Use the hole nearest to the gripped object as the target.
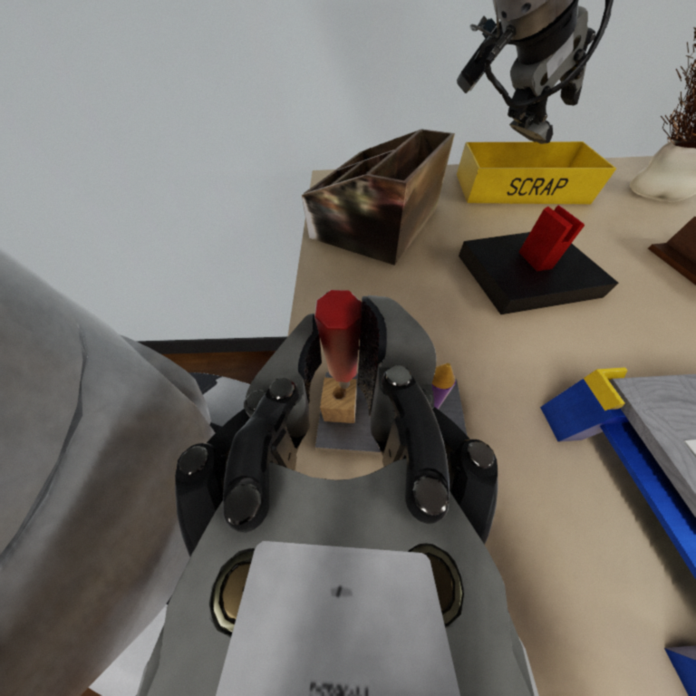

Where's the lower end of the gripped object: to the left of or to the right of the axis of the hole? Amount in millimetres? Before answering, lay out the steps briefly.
Leading end at (344, 383), hole at (338, 392)
Gap along the axis ≈ 22.2 mm
Pushed straight in, it lands at (345, 395)
Its miss has a component of 6.3 px right
Scale that way ≈ 1.12 px/mm
Offset = 6.3 / 1.12 = 5.6 mm
=> Right, 5.6 mm
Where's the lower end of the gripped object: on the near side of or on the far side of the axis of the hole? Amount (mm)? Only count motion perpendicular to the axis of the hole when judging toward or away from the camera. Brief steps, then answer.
Leading end at (344, 383), hole at (338, 392)
Gap along the axis ≈ 22.2 mm
Pushed straight in, it lands at (345, 395)
Its miss has a component of 3.3 px to the near side
Scale that way ≈ 1.03 px/mm
Offset = 3.3 / 1.03 = 3.2 mm
=> Near side, 3.2 mm
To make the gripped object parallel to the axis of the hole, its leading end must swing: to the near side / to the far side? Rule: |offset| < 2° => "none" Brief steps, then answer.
If it were straight, the gripped object would be seen about 27° from end-on
It's seen about 14° from end-on
Its back end leans 27 - 14 = 13° to the near side, so its leading end points to the far side
=> Near side
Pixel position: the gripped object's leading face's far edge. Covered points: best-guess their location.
(343, 378)
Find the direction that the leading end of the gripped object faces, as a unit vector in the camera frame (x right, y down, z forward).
[0.01, 0.37, 0.93]
